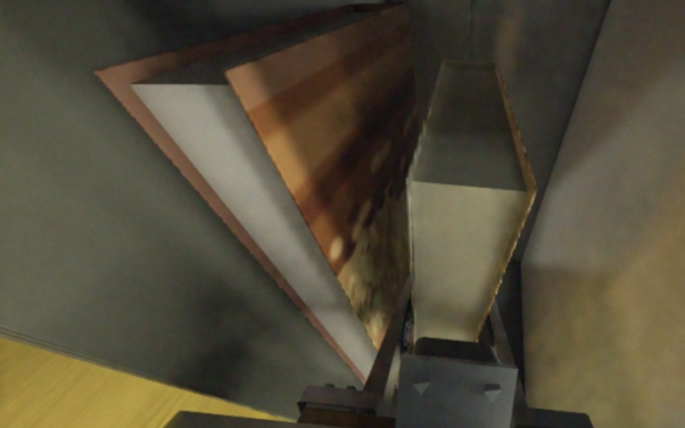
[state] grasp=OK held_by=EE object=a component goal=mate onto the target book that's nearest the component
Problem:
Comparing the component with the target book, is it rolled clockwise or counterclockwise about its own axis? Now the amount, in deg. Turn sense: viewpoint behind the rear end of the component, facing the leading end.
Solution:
clockwise, 1°
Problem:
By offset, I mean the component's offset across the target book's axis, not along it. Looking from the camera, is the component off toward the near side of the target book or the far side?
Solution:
Far side
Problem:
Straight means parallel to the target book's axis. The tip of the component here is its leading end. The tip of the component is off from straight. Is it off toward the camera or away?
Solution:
toward
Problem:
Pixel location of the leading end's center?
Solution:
[427, 253]
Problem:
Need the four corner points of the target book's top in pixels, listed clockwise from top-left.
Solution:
[227, 69], [408, 0], [430, 269], [400, 392]
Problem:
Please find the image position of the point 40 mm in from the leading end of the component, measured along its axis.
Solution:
[472, 258]
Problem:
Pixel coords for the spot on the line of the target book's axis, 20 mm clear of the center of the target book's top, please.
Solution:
[426, 244]
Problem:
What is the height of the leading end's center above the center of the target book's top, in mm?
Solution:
19 mm
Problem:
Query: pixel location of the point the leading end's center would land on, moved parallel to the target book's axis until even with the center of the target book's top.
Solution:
[406, 251]
